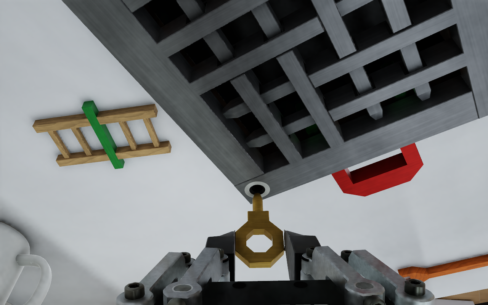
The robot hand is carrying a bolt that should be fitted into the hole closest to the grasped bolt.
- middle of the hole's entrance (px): (257, 189)
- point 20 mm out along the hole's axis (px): (258, 217)
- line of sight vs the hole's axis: 50°
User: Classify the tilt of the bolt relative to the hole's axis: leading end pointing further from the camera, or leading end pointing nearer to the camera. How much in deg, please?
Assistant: nearer, 4°
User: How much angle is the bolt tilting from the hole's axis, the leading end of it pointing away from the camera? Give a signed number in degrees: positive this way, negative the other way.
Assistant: -4
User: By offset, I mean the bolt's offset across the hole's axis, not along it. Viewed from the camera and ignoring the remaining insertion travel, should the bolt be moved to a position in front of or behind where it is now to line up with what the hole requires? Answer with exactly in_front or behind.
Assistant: in_front
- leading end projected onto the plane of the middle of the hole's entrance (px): (257, 193)
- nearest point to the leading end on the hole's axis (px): (257, 190)
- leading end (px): (257, 194)
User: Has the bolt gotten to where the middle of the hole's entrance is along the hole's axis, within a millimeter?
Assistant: yes
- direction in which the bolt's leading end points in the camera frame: [-0.01, -0.75, 0.67]
